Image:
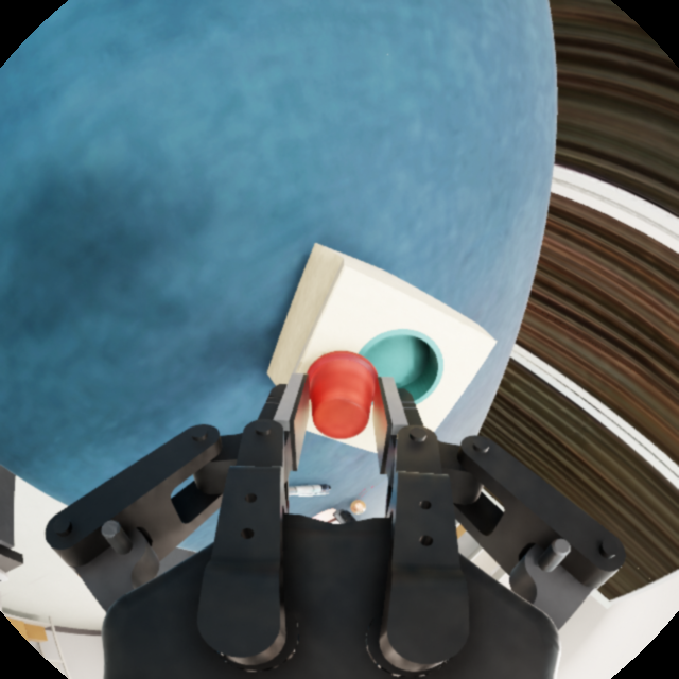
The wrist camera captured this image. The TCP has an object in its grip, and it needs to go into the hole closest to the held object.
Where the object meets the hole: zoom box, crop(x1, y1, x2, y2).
crop(190, 270, 490, 570)
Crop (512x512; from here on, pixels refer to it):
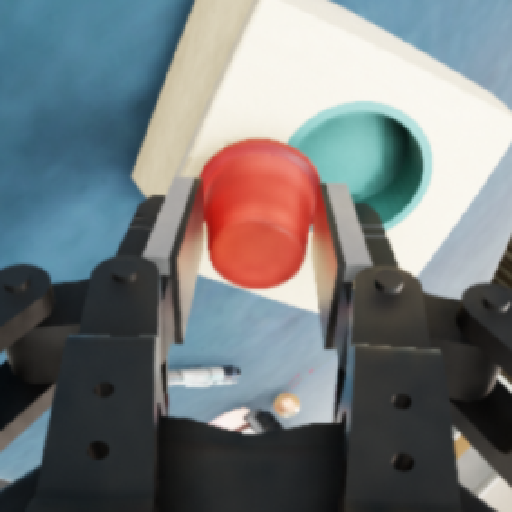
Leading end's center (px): (259, 194)
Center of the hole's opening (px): (356, 175)
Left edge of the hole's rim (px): (287, 187)
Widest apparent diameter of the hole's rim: 139 px
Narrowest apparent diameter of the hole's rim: 118 px
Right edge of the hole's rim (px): (423, 163)
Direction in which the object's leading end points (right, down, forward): [0.03, -0.42, 0.91]
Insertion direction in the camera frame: [0.01, -0.40, 0.92]
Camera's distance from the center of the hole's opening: 13.8 cm
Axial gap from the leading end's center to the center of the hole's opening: 1.8 mm
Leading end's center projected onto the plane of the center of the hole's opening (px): (259, 190)
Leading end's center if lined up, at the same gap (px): (357, 179)

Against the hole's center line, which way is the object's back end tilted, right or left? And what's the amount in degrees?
1 degree left

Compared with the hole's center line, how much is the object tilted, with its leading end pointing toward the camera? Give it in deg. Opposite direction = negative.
1
